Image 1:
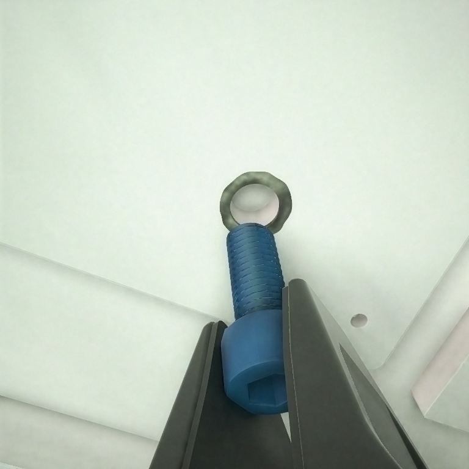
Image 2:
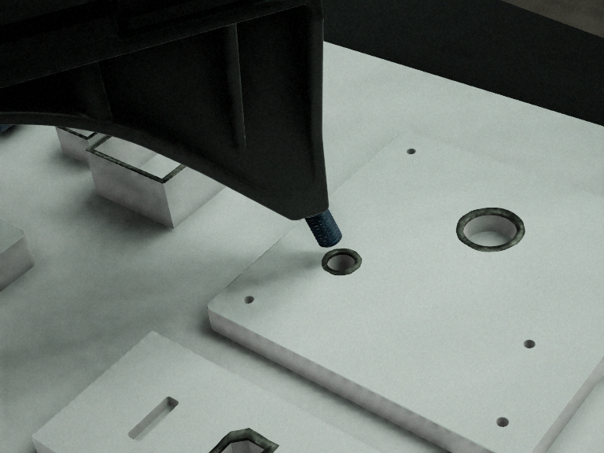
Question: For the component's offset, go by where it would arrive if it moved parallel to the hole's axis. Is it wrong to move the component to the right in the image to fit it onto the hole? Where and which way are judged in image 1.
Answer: No
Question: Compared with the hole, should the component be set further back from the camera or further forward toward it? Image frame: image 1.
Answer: Further forward
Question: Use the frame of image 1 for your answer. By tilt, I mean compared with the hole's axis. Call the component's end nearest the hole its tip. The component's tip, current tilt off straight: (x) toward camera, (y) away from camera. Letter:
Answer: x
